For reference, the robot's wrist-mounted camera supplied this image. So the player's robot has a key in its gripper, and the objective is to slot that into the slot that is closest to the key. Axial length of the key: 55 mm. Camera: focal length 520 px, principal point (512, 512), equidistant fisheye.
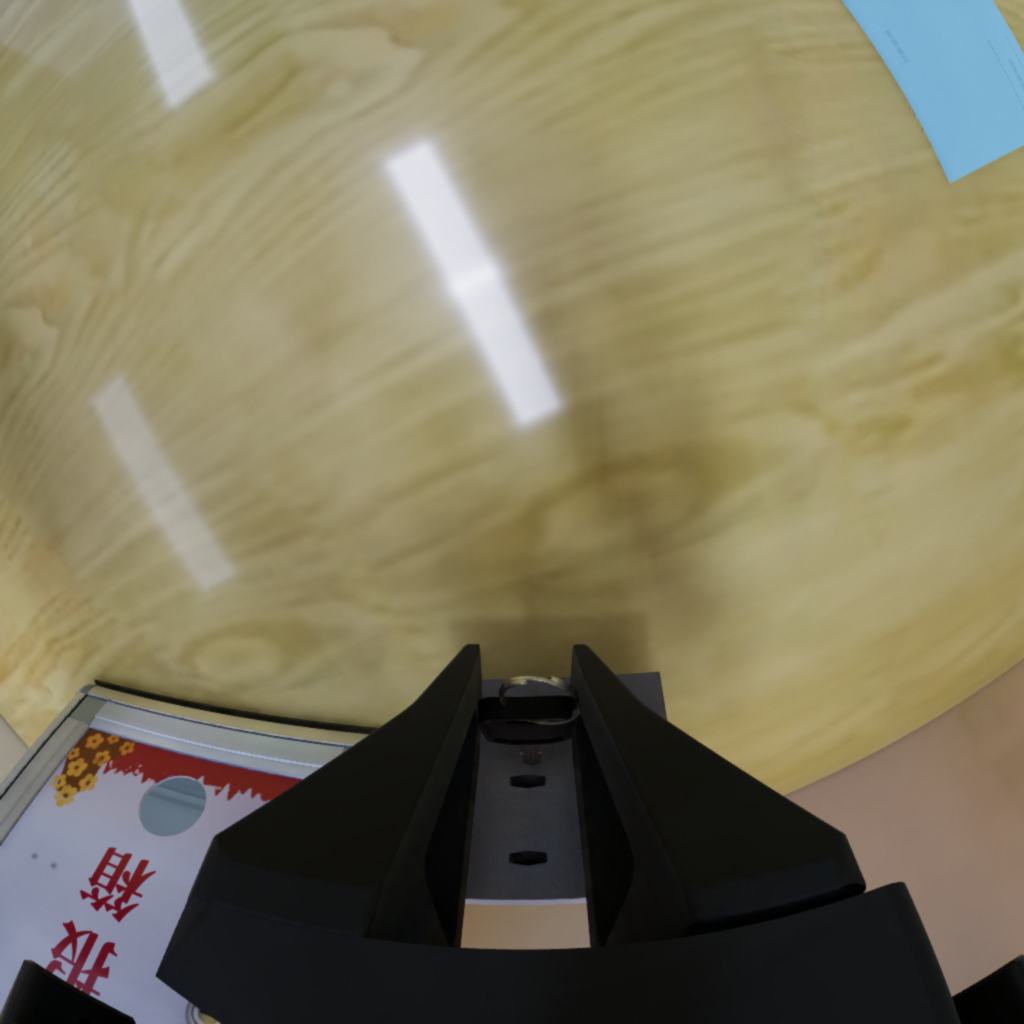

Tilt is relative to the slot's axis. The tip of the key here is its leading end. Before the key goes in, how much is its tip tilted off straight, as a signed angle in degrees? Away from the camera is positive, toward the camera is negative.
+2°
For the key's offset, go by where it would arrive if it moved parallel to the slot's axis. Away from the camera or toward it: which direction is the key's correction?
Toward the camera.
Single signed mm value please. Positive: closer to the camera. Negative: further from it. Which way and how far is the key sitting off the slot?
-4.6
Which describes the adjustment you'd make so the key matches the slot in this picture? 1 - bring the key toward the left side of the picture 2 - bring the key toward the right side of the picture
1
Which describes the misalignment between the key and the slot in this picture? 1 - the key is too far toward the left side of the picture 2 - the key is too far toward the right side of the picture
2
